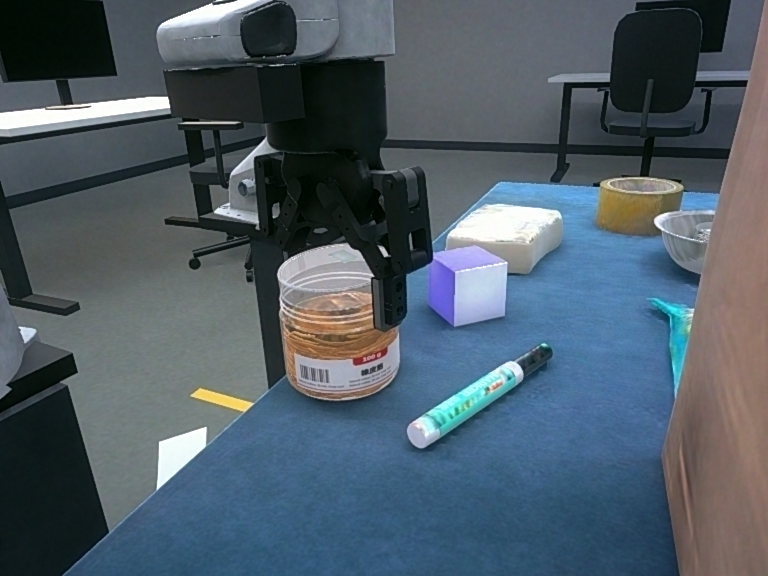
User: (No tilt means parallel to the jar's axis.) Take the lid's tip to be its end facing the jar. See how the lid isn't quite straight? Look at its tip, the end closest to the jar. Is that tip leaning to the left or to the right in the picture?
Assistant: Right

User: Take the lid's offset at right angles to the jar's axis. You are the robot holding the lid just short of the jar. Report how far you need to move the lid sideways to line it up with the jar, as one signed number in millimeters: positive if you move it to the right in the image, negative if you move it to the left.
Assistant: -2.2 mm

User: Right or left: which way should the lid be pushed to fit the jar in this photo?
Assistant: It should be pushed to the left.

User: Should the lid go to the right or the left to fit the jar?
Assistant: It should go to the left.

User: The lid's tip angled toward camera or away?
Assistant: away
